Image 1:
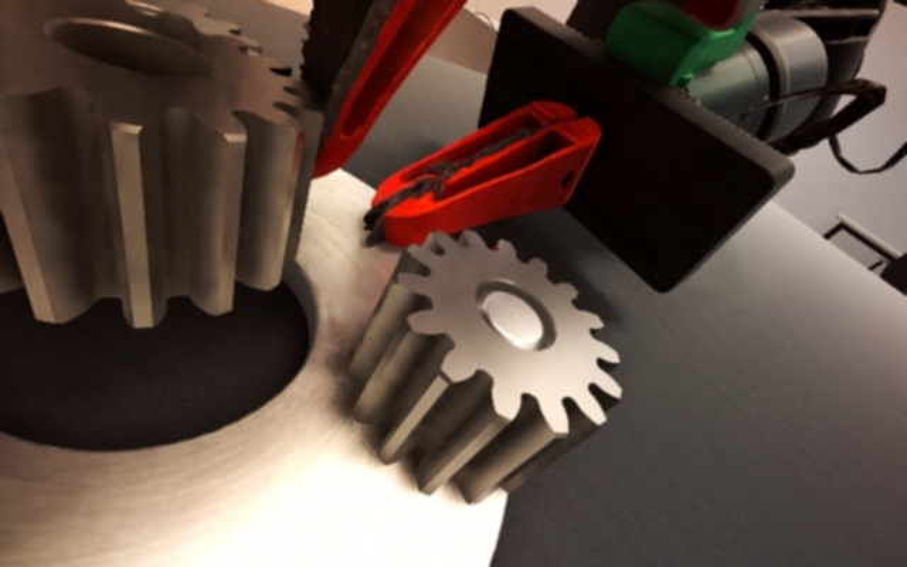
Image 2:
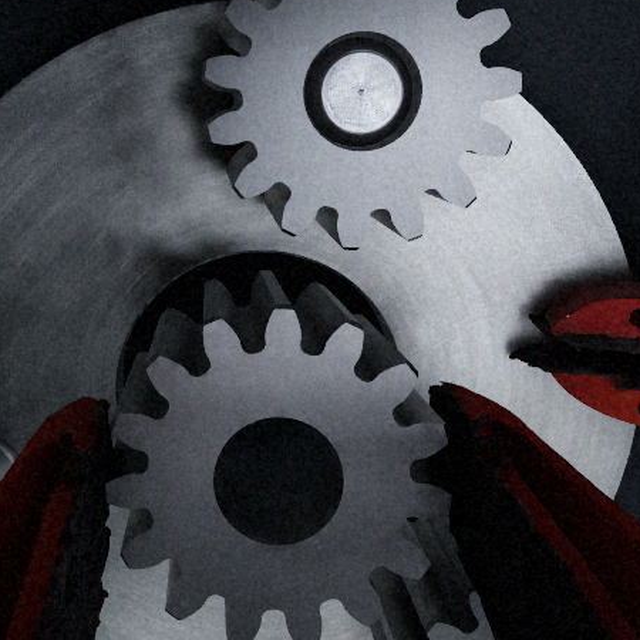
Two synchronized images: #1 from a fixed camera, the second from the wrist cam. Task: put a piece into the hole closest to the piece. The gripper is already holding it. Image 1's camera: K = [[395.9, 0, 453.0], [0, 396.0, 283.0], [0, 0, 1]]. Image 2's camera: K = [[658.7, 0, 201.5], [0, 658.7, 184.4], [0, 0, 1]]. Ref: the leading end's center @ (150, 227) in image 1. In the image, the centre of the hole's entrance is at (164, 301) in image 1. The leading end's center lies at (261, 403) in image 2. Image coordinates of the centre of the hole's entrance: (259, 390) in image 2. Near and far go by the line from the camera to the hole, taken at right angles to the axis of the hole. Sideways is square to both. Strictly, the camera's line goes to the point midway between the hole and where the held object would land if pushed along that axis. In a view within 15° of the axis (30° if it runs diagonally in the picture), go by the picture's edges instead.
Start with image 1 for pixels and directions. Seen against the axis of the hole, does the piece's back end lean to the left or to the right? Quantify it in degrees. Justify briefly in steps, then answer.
Leading end at (150, 227)
20 mm back along its center line: (141, 96)
If it were straight, that would be at (146, 103)
The difference has a component of 5.6 px to the left
At about 10.44 px/mm, that's 5.6 / 10.44 = 0.5 mm
Its back end leans asin(0.5 / 20) = 1° that way, so its leading end points to the right
Final answer: 1° left
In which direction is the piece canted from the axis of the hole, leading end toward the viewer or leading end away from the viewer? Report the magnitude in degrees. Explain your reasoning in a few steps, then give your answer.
Leading end at (150, 227)
20 mm back along its center line: (141, 96)
If it were straight, that would be at (146, 103)
The difference has a component of 6.7 px away from the viewer
At about 3.88 px/mm, that's 6.7 / 3.88 = 1.7 mm
Its back end leans asin(1.7 / 20) = 5° that way, so its leading end points toward the viewer
Final answer: 5° toward
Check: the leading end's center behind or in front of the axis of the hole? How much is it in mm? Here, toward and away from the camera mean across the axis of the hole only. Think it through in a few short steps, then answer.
Image 1: leading end at (150, 227), hole at (164, 301)
Image 2: leading end at (261, 403), hole at (259, 390)
Let g be the gap along the axis, d the offset away from image 1's camera, and s the offset to the right in image 1
s ≈ -1.6 mm
In image 1 it looks 11.5 mm out along the axis: 0.65 g + 0.76 d + 0.01 s = 11.5
In image 2 it looks 1.9 mm out along the axis: 0.42 g - 0.83 d + 0.36 s = 1.9
Solving: g = 13.3 mm, d = 3.8 mm
Final answer: 3.8 mm behind
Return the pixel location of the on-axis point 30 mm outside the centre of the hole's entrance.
(164, 146)
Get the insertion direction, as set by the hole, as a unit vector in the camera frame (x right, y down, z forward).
[-0.43, 0.68, 0.59]
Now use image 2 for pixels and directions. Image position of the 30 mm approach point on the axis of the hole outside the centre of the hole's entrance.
(278, 487)
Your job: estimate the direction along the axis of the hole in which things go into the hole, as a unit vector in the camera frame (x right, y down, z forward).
[0.00, -0.12, 0.99]
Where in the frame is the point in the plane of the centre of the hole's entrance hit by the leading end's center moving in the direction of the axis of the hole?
(254, 369)
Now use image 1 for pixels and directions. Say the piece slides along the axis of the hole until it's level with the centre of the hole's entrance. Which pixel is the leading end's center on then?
(152, 286)
